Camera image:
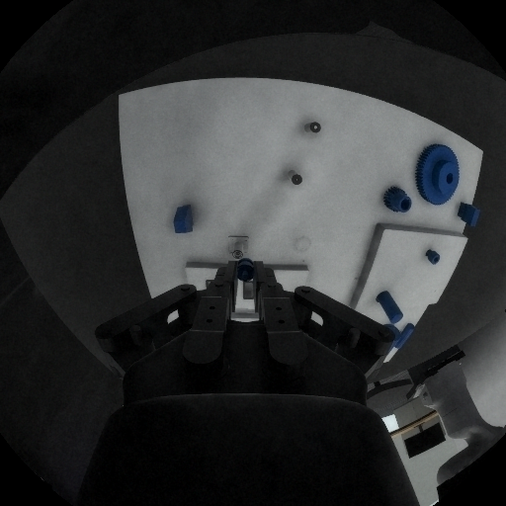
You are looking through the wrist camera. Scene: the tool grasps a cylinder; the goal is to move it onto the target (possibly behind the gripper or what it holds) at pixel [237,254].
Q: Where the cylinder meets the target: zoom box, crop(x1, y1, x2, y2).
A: crop(190, 230, 290, 330)
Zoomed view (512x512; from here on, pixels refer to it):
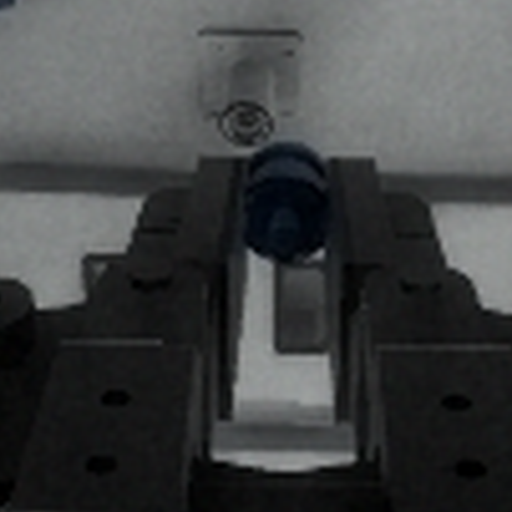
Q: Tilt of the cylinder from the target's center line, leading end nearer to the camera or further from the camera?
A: Further
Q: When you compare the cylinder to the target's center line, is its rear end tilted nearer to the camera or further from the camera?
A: Nearer
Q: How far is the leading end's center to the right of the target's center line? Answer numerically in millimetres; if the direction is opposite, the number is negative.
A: 6.8
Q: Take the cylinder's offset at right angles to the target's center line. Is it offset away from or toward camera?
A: Away
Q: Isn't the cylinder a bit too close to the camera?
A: No
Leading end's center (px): (284, 185)
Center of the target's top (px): (245, 126)
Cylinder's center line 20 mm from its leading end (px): (284, 233)
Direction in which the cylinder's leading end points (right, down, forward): [-0.03, -0.27, 0.96]
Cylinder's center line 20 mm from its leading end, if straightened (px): (281, 265)
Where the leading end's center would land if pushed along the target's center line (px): (286, 145)
